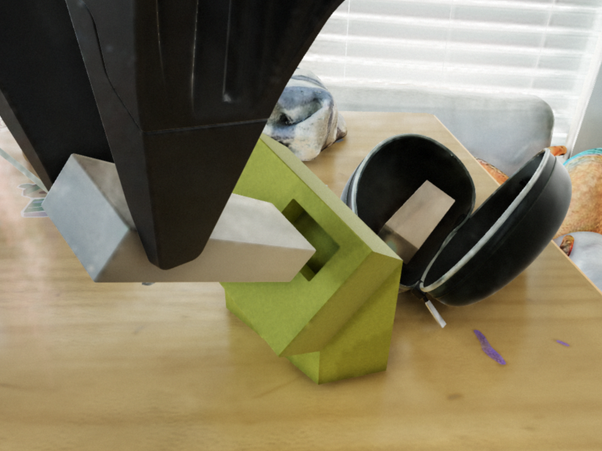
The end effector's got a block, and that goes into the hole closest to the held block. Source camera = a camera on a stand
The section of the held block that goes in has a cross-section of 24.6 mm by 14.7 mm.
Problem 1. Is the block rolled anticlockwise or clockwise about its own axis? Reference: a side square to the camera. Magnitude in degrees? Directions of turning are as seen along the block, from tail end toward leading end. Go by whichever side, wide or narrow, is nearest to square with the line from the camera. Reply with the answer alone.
36° clockwise
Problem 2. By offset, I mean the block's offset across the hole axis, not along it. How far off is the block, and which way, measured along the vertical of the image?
2.6 mm toward the bottom
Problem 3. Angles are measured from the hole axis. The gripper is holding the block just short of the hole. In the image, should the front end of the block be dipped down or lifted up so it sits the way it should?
down
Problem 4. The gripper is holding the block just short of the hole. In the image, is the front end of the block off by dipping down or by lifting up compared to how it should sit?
up
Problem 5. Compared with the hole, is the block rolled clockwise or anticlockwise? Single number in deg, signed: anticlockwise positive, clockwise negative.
0
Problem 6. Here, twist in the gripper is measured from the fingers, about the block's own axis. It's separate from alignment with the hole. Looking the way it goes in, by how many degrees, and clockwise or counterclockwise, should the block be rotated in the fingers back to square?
It should be rotated 20° counterclockwise back to square.
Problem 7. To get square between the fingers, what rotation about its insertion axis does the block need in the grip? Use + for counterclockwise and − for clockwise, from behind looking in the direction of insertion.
20°
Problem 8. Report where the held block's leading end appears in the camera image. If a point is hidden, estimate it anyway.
(281,242)
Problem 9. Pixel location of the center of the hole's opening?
(301,239)
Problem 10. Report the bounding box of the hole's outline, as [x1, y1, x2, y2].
[264, 197, 340, 282]
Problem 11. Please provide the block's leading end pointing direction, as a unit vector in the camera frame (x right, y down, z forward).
[0.45, 0.02, 0.89]
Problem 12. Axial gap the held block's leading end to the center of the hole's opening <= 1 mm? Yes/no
No
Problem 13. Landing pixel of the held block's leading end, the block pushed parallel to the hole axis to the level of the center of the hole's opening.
(298,246)
